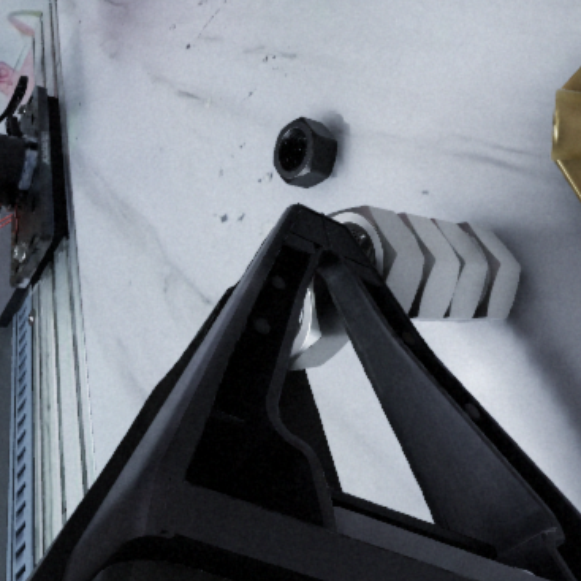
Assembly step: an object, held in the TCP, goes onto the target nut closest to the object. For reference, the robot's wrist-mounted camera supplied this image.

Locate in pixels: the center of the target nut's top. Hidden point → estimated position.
[344, 260]
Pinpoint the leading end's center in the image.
[318, 300]
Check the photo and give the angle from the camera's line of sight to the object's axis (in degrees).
47
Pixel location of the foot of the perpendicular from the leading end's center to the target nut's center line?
[338, 259]
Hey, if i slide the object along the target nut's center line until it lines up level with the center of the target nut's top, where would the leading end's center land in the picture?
[323, 300]
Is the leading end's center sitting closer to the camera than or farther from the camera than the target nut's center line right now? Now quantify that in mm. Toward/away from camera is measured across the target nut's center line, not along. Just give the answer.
5.8 mm farther
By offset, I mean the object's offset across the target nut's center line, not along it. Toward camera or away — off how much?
5.8 mm away from the camera.
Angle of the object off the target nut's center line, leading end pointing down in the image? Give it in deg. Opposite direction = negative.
-5
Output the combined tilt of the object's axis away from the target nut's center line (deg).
5
